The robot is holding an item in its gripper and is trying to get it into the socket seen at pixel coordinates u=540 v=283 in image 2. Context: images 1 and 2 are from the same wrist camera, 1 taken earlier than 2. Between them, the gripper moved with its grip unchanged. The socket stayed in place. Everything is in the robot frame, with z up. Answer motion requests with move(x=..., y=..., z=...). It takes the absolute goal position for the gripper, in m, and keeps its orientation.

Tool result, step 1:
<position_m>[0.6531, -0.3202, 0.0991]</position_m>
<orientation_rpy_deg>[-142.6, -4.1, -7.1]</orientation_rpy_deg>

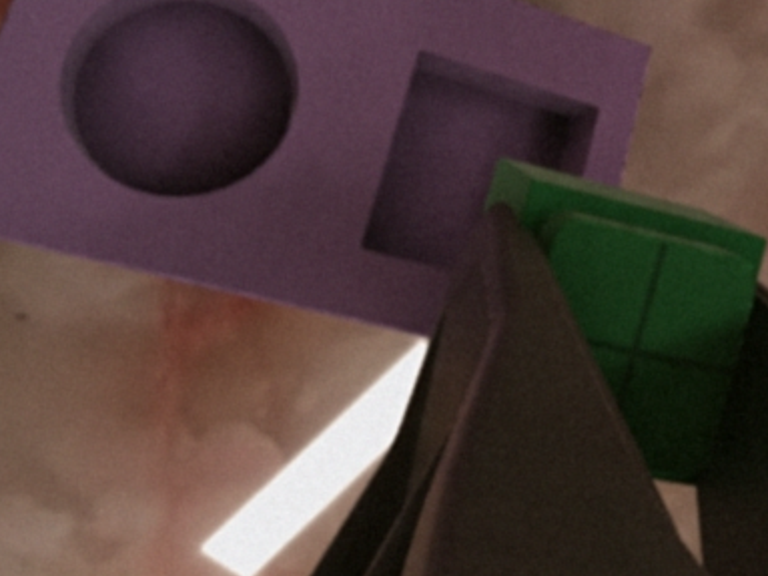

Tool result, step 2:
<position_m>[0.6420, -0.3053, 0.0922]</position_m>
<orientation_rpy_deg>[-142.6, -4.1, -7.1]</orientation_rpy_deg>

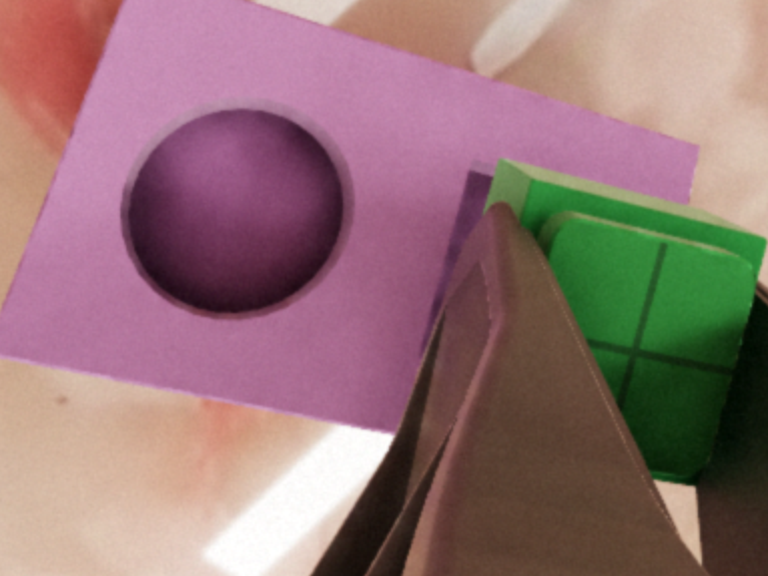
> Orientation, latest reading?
[-142.6, -4.1, -7.1]

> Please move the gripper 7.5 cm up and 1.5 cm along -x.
move(x=0.6270, y=-0.3053, z=0.1672)
